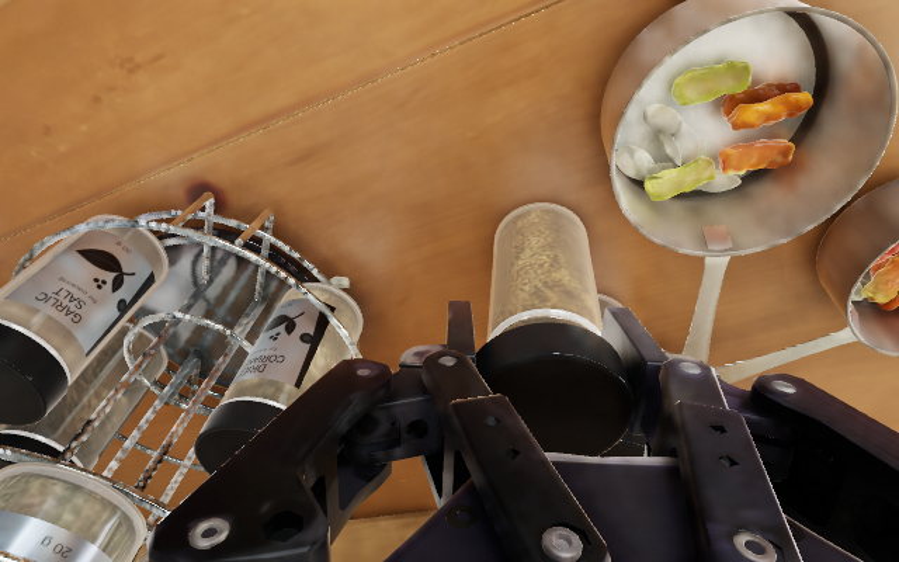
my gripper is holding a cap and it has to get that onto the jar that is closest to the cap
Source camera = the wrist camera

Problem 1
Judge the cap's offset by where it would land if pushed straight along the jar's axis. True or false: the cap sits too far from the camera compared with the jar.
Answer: False
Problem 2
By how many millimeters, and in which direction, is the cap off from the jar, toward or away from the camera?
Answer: 22.7 mm toward the camera
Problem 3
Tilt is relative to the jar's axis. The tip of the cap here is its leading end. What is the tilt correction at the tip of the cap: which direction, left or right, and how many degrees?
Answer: Right, 4°
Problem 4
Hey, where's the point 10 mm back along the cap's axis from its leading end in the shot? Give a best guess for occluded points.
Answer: x=547, y=409
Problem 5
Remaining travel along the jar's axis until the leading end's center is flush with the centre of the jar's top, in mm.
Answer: 31.9 mm
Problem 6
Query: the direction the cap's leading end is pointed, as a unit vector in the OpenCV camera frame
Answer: [0.04, -0.56, 0.82]
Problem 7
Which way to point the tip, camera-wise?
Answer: Toward the camera.
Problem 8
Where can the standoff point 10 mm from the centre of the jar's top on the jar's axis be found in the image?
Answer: x=546, y=380
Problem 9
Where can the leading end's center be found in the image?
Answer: x=543, y=382
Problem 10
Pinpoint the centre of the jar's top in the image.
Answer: x=545, y=359
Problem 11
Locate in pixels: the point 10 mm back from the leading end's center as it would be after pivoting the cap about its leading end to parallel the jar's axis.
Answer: x=544, y=411
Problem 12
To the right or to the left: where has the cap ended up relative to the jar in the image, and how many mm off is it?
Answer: To the left, 1.0 mm
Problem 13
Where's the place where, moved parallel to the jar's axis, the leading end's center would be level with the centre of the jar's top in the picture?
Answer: x=540, y=310
